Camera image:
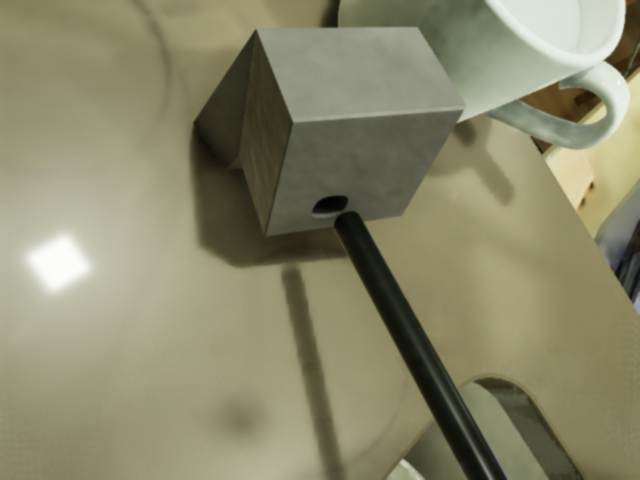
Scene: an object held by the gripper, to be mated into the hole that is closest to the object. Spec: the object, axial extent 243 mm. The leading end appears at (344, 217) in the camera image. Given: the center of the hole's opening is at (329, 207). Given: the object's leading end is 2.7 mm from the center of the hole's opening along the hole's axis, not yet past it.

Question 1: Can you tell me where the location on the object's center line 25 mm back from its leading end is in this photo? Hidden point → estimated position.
(384, 291)

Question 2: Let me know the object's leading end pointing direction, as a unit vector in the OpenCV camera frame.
[-0.40, -0.80, 0.45]

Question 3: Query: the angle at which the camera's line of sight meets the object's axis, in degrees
62

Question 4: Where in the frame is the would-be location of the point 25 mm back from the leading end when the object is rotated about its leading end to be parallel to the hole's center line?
(375, 294)

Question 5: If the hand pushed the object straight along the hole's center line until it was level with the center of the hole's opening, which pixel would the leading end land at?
(341, 210)

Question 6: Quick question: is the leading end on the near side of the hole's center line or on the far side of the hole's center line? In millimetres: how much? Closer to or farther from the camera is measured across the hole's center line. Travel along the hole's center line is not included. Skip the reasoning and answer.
3.9 mm to the far side

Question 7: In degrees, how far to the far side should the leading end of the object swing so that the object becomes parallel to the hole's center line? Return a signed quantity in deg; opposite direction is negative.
1

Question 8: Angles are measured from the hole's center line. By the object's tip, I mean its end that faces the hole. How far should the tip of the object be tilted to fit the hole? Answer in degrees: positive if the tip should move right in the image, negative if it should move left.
+6°

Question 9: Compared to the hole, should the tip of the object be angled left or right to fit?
Right.
